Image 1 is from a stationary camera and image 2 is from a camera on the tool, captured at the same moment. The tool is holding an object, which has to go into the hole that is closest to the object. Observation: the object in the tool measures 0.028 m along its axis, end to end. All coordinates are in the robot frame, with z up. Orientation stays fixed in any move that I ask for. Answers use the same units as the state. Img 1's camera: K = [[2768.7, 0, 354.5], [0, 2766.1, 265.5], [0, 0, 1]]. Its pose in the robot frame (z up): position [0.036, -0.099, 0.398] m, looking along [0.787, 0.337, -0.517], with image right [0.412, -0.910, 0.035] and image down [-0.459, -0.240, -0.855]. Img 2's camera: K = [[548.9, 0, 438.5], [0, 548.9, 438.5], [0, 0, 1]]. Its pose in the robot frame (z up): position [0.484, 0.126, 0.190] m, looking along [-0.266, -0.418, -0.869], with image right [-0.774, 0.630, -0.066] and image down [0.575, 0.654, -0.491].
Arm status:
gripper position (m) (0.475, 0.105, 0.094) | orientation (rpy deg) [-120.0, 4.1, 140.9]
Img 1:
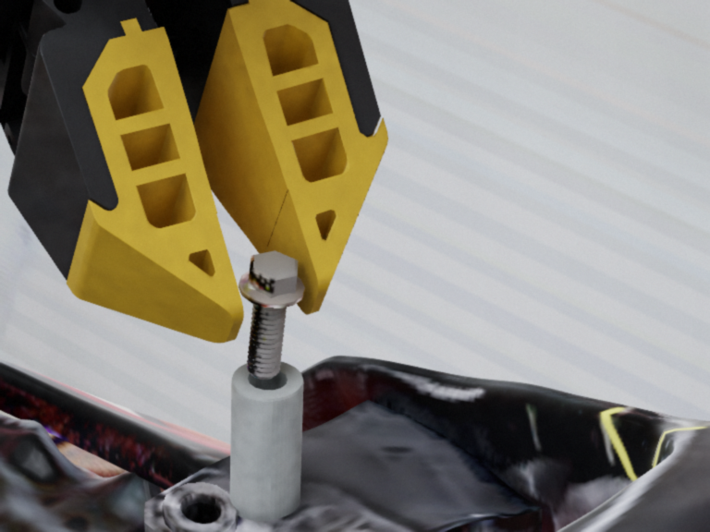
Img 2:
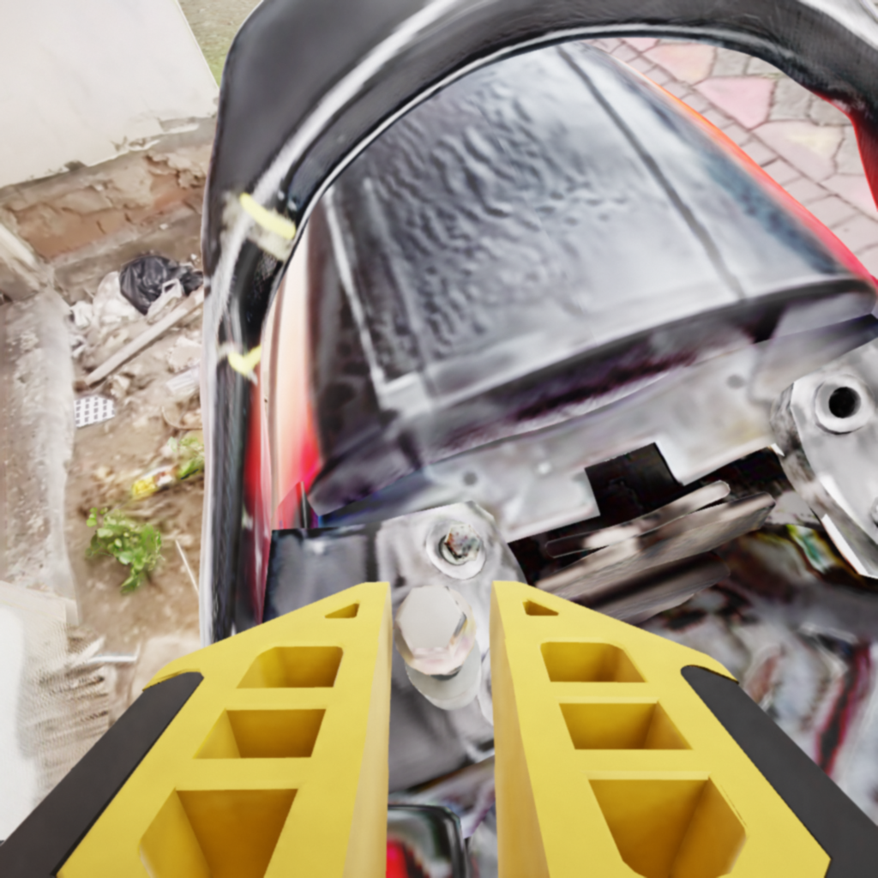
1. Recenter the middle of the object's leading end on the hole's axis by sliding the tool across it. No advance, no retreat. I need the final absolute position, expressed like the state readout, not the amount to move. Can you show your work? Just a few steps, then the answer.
Now at (0.475, 0.105, 0.094)
Move by (0.001, -0.001, 0.000)
x: 0.475 + 0.001 = 0.476
y: 0.105 - 0.001 = 0.104
z: 0.094 + 0.000 = 0.094
So: (0.476, 0.104, 0.094)

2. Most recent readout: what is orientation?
[-120.0, 4.1, 140.9]

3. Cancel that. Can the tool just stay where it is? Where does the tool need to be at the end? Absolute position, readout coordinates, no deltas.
(0.475, 0.105, 0.094)
